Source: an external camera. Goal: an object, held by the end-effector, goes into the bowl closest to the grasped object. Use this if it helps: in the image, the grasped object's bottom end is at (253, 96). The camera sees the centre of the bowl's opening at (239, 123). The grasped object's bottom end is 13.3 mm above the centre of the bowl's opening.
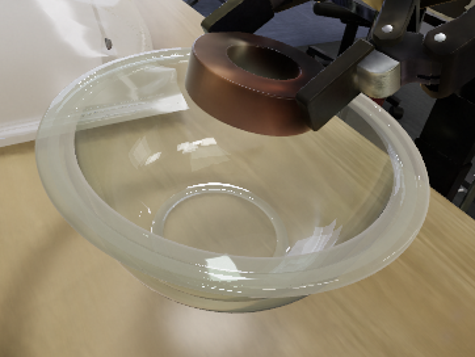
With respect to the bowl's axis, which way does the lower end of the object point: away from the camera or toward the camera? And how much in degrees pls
Toward, 2.5°
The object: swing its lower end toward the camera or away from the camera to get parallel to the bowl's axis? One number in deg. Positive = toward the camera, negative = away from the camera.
-2.5
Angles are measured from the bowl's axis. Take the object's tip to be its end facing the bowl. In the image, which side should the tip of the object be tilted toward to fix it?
Right
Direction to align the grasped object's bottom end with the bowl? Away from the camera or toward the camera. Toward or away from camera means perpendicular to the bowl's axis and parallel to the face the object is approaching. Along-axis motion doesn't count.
Toward
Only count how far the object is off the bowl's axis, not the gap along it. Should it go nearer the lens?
Yes
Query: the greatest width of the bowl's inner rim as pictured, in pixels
353 px
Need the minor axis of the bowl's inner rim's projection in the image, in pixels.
203 px
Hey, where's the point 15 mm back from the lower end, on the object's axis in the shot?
(261, 68)
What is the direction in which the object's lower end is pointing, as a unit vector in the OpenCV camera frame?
[-0.24, 0.83, 0.49]
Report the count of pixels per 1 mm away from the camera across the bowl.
1.1
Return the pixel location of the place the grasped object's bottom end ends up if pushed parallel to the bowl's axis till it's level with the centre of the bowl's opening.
(248, 119)
